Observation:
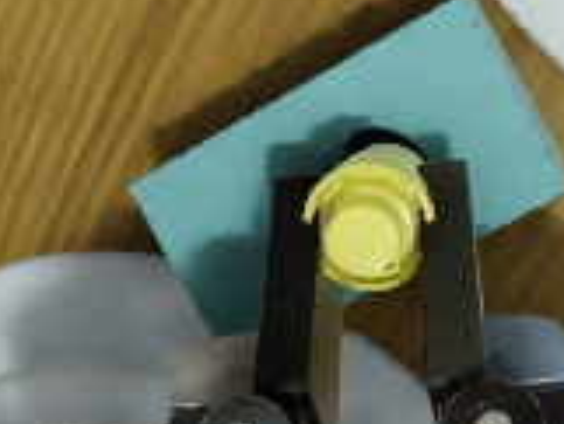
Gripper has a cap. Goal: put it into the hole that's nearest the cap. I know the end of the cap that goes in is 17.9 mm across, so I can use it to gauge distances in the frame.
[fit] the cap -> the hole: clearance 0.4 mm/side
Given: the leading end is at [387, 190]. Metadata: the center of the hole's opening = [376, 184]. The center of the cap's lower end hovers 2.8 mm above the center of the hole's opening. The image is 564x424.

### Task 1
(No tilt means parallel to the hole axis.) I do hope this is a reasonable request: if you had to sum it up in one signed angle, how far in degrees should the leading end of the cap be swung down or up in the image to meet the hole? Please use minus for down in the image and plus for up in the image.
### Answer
-2°
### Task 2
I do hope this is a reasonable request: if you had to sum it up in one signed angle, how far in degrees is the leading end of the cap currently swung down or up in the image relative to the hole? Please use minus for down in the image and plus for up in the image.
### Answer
+2°
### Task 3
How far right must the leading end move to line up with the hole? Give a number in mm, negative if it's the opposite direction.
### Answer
-2.2
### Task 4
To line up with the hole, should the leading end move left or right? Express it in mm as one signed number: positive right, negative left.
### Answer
-2.2
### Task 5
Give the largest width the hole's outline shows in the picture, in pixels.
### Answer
115 px
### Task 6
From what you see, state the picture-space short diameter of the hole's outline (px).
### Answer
111 px
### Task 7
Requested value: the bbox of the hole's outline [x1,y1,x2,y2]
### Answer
[320, 127, 434, 240]
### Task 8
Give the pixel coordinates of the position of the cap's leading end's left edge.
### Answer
[339, 188]
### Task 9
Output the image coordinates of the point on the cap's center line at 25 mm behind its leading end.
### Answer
[364, 236]
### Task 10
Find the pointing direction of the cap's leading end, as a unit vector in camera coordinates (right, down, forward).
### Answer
[0.20, -0.14, 0.97]
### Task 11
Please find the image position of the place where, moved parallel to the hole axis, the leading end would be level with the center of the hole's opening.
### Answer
[390, 187]
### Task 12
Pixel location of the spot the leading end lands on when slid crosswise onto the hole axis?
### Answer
[373, 188]
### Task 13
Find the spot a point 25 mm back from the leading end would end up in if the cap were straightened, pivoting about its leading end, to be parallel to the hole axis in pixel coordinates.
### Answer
[356, 228]
